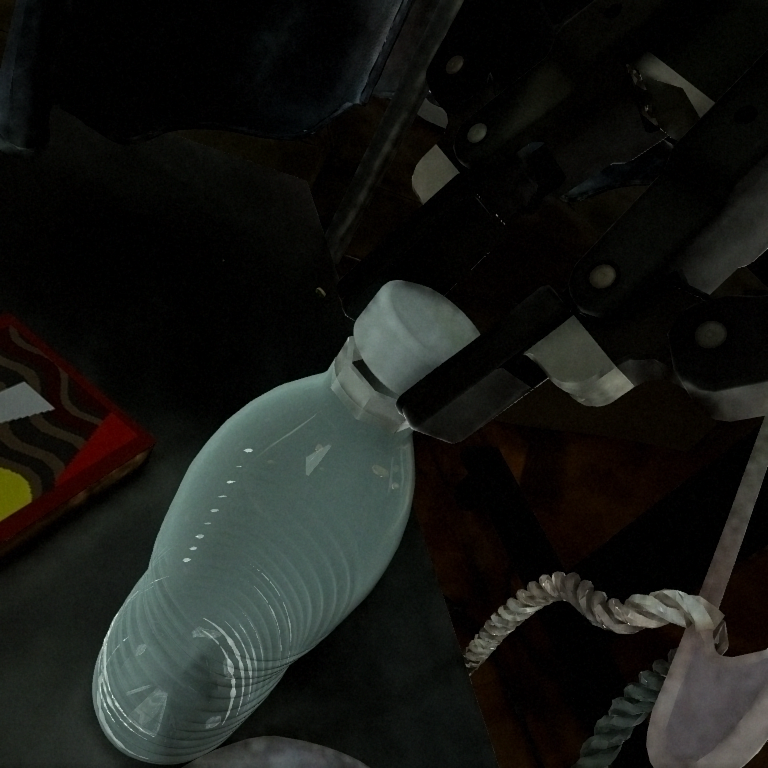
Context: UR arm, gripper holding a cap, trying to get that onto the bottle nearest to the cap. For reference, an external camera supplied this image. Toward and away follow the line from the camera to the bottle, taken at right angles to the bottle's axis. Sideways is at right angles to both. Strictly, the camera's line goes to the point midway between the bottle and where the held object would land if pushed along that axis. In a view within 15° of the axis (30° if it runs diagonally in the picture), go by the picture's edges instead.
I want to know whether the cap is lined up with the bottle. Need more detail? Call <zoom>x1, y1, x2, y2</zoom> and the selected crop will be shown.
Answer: <zoom>300, 270, 510, 480</zoom>
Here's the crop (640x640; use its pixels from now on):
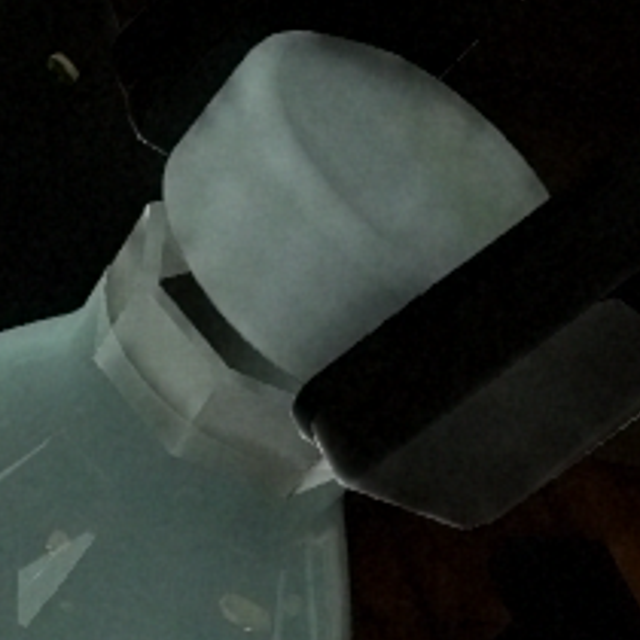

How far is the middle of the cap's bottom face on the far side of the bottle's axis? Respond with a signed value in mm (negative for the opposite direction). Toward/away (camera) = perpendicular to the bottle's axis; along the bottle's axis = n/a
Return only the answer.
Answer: 1

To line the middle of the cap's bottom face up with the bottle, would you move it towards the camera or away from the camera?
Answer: towards

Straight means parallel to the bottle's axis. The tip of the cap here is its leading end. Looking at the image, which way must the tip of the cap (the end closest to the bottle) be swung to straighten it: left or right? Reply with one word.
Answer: right

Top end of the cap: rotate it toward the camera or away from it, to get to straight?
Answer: Toward

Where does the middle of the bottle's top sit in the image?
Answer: (283, 298)

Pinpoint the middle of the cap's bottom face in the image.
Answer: (329, 274)

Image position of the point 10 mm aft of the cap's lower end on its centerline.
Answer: (410, 182)

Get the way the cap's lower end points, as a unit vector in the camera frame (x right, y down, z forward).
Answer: [-0.56, 0.63, 0.54]

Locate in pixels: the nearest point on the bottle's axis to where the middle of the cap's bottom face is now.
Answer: (305, 266)

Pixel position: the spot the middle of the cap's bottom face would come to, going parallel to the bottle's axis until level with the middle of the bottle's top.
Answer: (307, 306)

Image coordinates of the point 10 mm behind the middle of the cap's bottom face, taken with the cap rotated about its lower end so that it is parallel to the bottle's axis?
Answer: (397, 177)

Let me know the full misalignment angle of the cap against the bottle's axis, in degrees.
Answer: 6°
